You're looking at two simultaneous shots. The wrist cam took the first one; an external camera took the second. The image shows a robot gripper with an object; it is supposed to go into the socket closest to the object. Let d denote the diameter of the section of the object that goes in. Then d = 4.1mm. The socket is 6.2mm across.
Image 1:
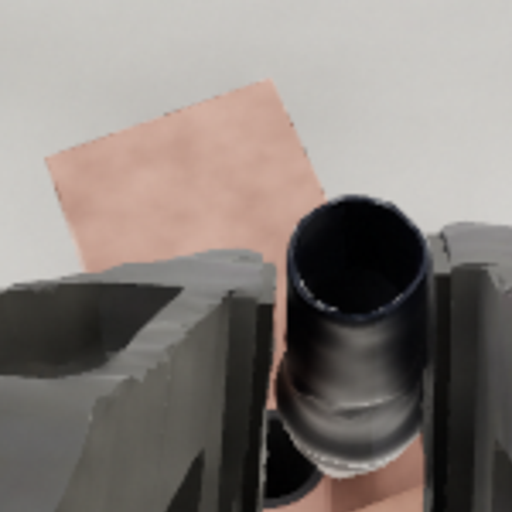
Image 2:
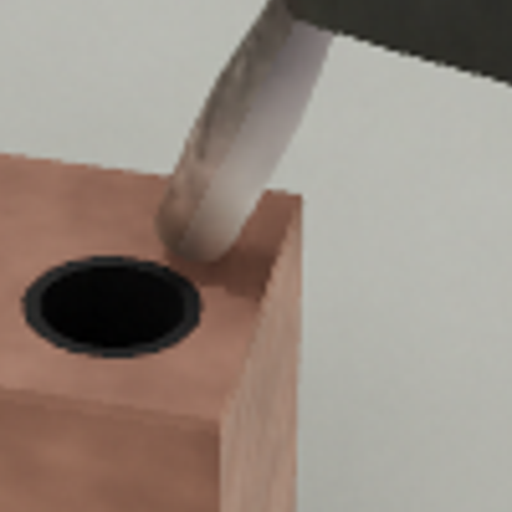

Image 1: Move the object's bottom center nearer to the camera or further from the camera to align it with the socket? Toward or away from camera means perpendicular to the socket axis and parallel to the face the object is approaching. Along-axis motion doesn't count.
Further
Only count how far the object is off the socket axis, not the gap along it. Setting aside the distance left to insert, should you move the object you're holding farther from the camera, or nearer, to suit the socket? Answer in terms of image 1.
Farther
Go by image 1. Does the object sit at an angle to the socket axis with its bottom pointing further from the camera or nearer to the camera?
Further
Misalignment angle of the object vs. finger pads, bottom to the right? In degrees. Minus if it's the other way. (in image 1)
-1
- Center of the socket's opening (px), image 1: [271, 458]
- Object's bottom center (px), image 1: [340, 456]
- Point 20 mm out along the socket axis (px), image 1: [224, 279]
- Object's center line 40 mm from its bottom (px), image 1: [346, 261]
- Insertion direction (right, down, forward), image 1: [0.08, 0.66, 0.75]
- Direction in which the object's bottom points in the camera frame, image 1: [-0.06, 0.40, 0.91]
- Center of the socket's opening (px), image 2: [112, 306]
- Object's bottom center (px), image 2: [185, 246]
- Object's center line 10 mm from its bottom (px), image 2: [265, 69]
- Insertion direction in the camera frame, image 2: [0.05, 0.87, 0.49]
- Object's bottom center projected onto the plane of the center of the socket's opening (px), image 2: [185, 260]
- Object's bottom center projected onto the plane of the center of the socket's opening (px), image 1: [341, 462]
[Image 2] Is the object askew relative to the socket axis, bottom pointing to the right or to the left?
Left
